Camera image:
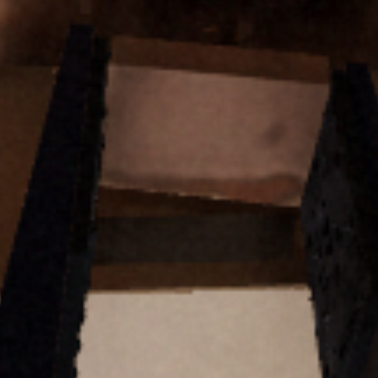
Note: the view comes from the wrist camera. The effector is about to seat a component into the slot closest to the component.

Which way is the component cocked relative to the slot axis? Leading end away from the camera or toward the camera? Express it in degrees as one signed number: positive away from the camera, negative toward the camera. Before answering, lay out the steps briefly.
If it were straight, the component would be seen about 54° from end-on
It's seen about 52° from end-on
Its rear end leans 54 - 52 = 2° toward the camera, so its leading end points away from the camera
Answer: 2
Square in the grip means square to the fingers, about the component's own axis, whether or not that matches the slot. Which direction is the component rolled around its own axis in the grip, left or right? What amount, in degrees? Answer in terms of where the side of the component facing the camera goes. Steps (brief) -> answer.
Across its leading end, its midline runs from (94, 175) to (300, 192)
Square in the fingers, that would run from (94, 177) to (300, 190)
So it's rolled about 2° left
Answer: Left, 2 degrees
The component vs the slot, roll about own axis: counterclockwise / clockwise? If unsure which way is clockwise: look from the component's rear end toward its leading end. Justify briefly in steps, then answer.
Across its leading end, its midline runs from (94, 175) to (300, 192)
Matched to the slot, that would run from (94, 184) to (298, 182)
So it's rolled about 9° clockwise
Answer: Clockwise
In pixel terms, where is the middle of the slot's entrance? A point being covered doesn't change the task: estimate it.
(191, 238)
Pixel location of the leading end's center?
(198, 183)
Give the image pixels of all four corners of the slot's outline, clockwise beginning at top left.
(70, 217), (297, 213), (311, 259), (74, 265)
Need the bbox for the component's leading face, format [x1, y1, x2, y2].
[92, 160, 301, 207]
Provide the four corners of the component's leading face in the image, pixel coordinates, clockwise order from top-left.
(96, 160), (299, 177), (301, 207), (92, 191)
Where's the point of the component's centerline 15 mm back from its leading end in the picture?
(207, 106)
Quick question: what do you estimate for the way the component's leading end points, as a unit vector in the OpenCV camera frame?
[-0.15, 0.79, 0.60]
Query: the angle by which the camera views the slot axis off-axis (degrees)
52 degrees
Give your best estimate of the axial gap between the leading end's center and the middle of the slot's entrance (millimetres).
9.4 mm
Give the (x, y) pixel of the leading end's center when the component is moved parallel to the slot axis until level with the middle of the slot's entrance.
(193, 230)
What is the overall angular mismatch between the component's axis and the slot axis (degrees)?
2 degrees
